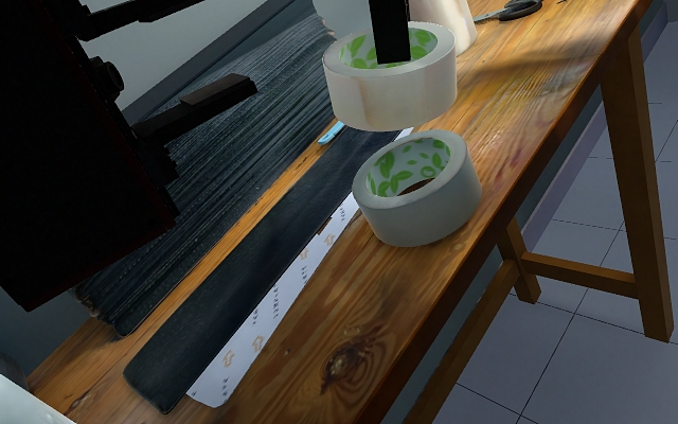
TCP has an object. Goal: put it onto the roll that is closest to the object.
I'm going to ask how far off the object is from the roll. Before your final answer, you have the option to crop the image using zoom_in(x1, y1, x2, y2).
zoom_in(240, 0, 500, 260)
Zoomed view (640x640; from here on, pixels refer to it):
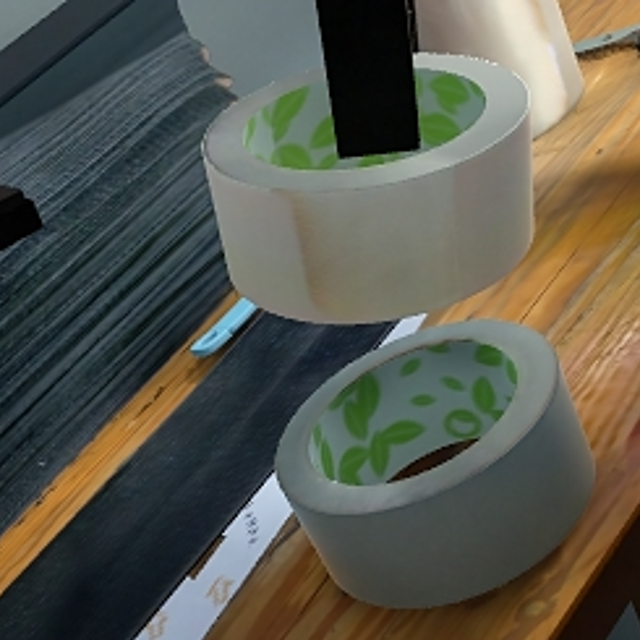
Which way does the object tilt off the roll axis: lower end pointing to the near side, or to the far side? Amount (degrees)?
far side, 5°
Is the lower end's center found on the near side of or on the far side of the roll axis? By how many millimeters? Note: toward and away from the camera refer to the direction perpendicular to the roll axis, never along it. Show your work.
Lower end at [377, 243], roll at [409, 410]
Gap along the axis ≈ 48.6 mm
Pushed straight on, it lands at [428, 354]
Its miss has a component of 41.9 px to the far side
Scale that way ≈ 1.41 px/mm
Offset = 41.9 / 1.41 = 29.7 mm
=> far side, 29.7 mm
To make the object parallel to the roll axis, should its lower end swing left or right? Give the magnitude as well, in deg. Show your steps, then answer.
Lower end at [377, 243]
30 mm back along its center line: [368, 161]
If it were straight, that would be at [342, 167]
The difference has a component of 25.5 px right
At about 3.09 px/mm, that's 25.5 / 3.09 = 8.3 mm
Its top leans asin(8.3 / 30) = 16° that way, so its lower end points left
=> right, 16°
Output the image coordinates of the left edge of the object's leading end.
[229, 277]
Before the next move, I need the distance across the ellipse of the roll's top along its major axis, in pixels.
307 px
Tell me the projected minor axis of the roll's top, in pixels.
159 px
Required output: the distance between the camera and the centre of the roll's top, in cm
41.1 cm
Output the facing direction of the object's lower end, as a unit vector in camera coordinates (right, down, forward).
[0.18, 0.75, 0.64]
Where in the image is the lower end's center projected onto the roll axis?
[354, 296]
